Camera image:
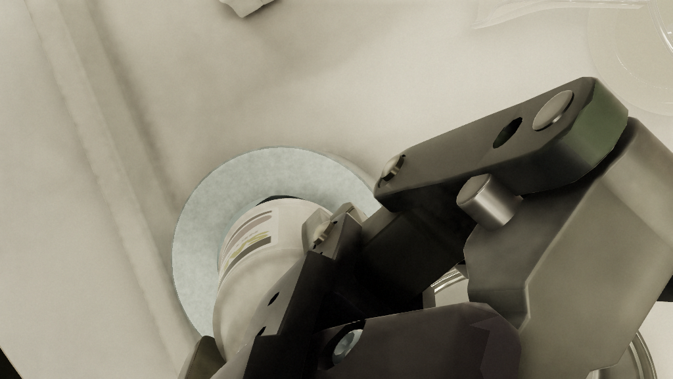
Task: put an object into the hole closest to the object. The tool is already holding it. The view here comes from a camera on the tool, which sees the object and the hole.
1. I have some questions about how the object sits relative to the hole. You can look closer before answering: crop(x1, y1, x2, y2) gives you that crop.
crop(160, 119, 420, 379)
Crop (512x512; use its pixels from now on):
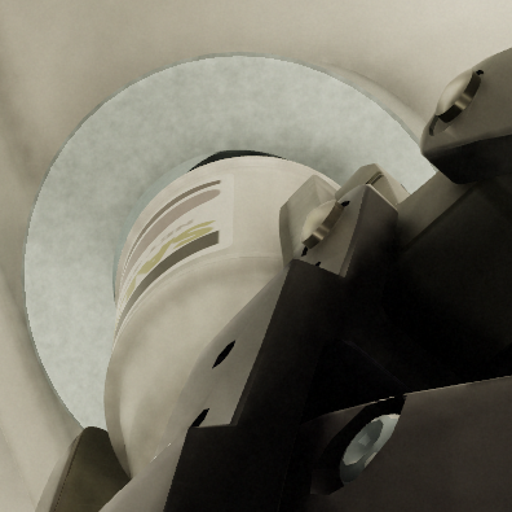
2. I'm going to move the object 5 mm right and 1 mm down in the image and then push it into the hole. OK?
Not yet. That move goes the wrong way. Swing the object's rear end 11° left and 7° up in the image, pivoting on its leading end. Move the object 5 mm left and 1 mm down in the image. Then guide it straight in.
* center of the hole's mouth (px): (239, 281)
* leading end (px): (253, 288)
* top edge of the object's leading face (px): (253, 155)
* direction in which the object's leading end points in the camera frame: [-0.08, -0.17, 0.98]
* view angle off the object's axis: 17°
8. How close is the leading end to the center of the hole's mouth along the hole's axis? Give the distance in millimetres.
Unclear when looking along the axis: probably 0 to 16 mm. A side view would settle it.
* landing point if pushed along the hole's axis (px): (265, 278)
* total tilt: 13°
